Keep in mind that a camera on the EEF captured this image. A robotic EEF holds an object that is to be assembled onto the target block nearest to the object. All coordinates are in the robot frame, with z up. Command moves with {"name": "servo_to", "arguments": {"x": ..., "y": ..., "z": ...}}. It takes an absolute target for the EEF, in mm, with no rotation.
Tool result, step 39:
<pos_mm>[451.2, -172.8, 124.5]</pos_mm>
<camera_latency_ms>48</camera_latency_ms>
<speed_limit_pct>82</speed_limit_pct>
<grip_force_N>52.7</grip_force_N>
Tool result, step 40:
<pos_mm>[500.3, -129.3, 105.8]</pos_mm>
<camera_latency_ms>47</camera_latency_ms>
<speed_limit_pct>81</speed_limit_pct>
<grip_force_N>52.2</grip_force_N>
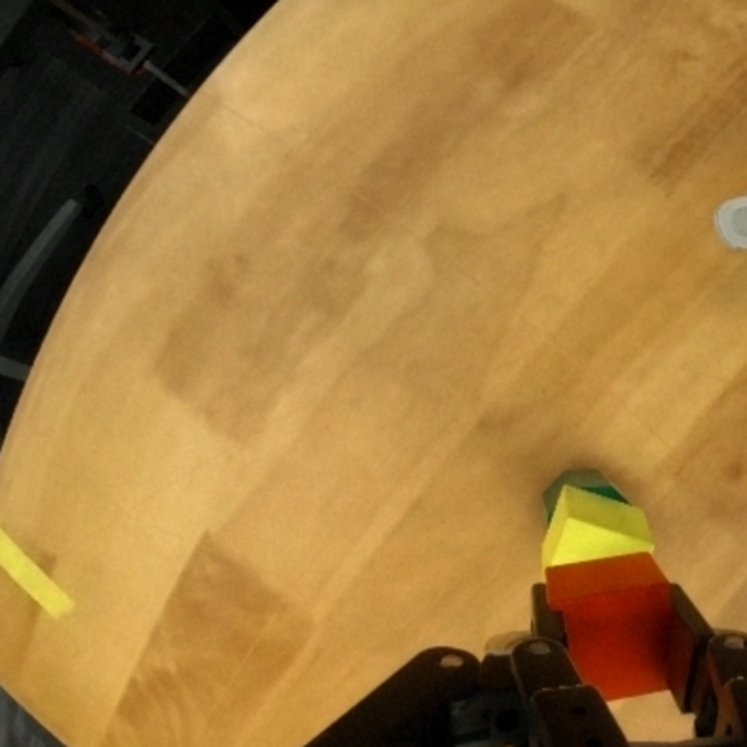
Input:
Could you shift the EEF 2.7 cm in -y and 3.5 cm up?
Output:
{"name": "servo_to", "arguments": {"x": 500.3, "y": -156.3, "z": 140.8}}
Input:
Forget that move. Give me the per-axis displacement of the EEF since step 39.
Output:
[49.1, 43.5, -18.7]
